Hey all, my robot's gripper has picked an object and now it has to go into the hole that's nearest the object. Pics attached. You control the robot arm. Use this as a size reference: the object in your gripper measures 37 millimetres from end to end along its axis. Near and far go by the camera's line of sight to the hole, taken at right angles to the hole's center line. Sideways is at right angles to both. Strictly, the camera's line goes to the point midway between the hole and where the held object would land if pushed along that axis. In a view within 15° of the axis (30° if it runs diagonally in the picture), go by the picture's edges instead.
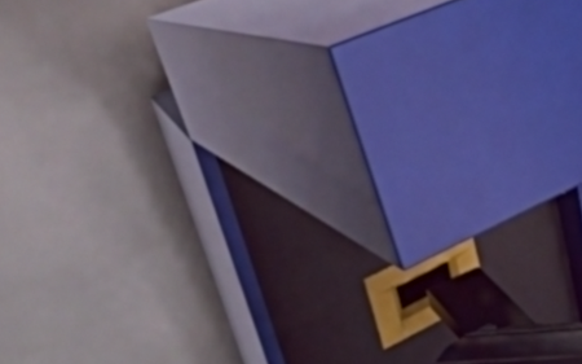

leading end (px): (454, 286)
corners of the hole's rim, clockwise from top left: (393, 288), (453, 258), (460, 288), (401, 318)
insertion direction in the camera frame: [-0.51, -0.23, 0.83]
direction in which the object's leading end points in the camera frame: [-0.45, -0.25, 0.86]

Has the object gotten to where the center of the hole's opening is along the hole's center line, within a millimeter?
no
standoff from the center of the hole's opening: 18 mm
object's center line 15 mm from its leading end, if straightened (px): (494, 320)
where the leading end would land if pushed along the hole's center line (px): (412, 251)

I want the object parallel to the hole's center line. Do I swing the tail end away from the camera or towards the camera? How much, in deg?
away, 2.3 deg

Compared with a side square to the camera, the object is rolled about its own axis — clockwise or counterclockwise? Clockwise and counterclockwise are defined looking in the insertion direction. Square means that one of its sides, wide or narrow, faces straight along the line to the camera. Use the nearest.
clockwise

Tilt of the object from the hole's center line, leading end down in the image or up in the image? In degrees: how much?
up, 3.3 deg

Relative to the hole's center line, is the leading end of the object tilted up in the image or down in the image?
up

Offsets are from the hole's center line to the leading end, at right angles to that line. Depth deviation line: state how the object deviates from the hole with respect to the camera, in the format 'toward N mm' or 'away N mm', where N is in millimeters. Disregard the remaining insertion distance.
toward 9 mm

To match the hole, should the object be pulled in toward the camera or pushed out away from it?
Pushed out
